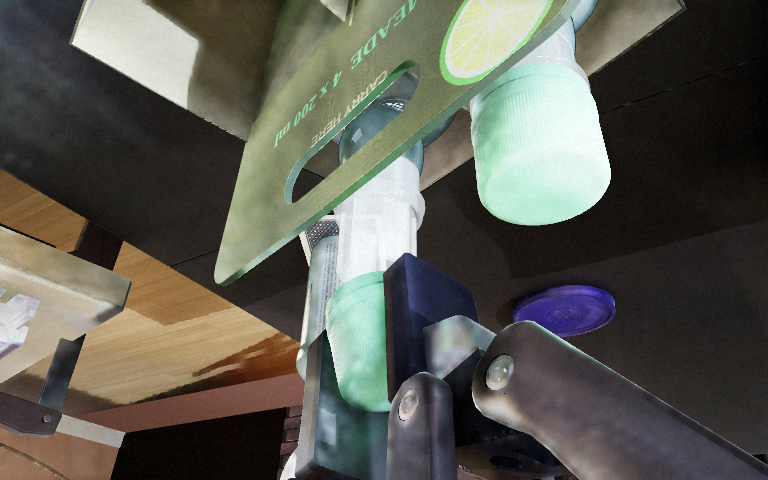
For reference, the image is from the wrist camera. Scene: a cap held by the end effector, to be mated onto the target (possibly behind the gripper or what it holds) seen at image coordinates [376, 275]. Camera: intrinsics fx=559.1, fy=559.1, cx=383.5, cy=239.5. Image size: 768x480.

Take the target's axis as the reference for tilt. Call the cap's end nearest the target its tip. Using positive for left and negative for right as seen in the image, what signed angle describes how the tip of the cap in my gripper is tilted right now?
13°
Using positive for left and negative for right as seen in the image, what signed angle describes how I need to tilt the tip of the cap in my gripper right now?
-13°
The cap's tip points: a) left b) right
a
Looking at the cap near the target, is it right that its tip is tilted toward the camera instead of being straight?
No
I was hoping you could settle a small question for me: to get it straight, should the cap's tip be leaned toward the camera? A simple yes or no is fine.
Yes
